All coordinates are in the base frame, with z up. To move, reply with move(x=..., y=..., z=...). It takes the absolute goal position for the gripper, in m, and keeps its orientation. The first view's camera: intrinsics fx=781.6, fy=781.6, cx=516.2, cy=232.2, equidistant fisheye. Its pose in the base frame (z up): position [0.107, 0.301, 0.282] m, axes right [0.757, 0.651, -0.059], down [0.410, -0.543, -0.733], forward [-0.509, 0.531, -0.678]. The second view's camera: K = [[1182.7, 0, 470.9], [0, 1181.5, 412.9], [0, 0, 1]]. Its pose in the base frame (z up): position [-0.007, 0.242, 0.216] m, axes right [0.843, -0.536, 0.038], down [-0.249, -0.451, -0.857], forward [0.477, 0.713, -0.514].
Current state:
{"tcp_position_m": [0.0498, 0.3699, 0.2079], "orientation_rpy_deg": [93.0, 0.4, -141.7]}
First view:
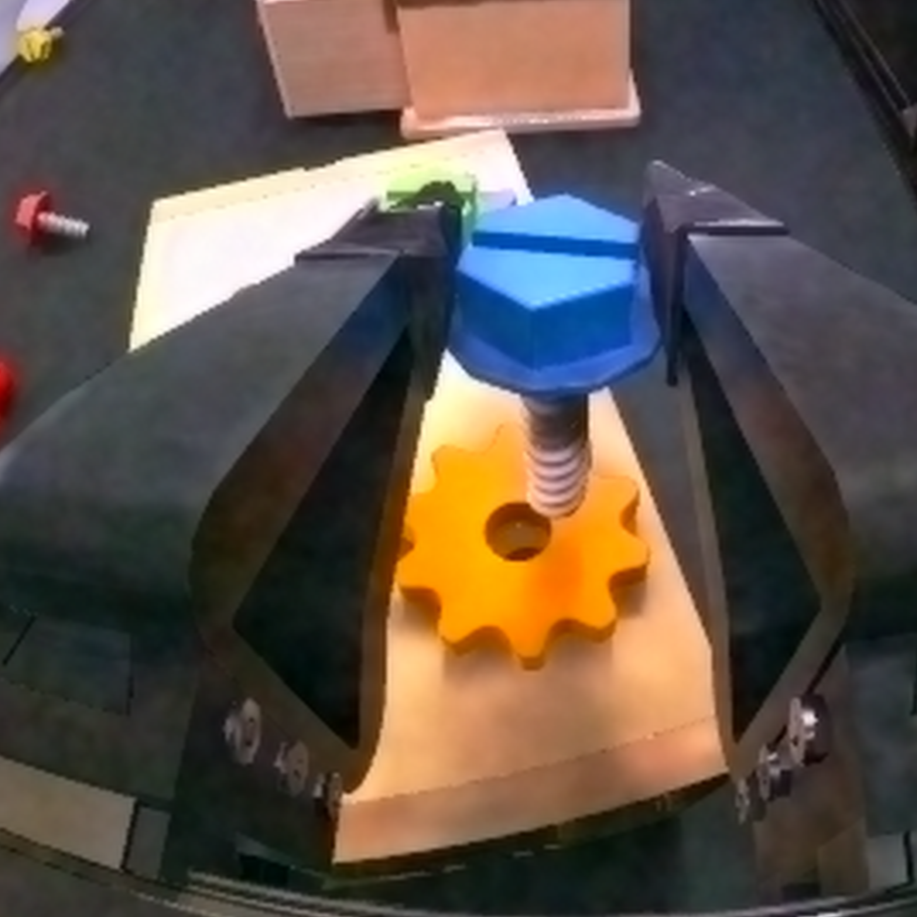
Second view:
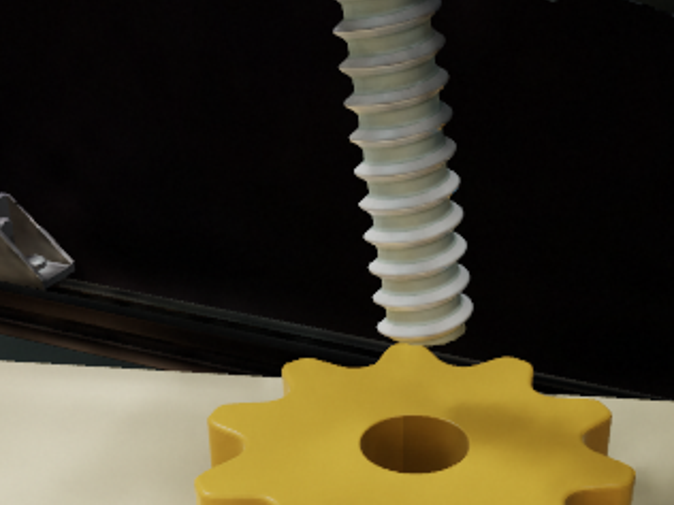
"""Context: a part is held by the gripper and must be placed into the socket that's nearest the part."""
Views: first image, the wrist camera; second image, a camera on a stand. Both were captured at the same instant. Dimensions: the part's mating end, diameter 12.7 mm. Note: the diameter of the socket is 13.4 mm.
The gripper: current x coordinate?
0.0498 m
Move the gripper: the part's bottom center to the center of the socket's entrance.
move(x=0.0449, y=0.3629, z=0.1969)
